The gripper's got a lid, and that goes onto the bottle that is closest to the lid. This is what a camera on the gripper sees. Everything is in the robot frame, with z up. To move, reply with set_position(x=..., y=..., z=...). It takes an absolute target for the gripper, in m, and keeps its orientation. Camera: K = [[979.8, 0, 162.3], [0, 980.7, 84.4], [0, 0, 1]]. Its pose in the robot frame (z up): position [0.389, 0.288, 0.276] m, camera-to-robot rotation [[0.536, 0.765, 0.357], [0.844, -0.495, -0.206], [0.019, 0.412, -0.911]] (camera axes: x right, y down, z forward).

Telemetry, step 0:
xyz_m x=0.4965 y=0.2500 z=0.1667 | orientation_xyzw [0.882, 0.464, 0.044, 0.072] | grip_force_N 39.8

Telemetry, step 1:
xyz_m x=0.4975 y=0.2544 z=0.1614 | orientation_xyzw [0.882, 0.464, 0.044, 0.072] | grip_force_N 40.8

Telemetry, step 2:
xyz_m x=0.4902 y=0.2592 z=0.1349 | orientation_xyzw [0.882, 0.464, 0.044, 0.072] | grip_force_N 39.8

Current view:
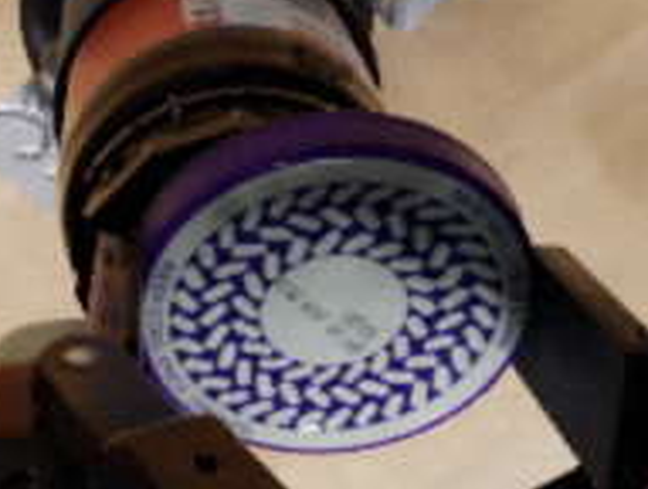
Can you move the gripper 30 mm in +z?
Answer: set_position(x=0.4902, y=0.2592, z=0.1649)
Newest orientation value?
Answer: [0.882, 0.464, 0.044, 0.072]
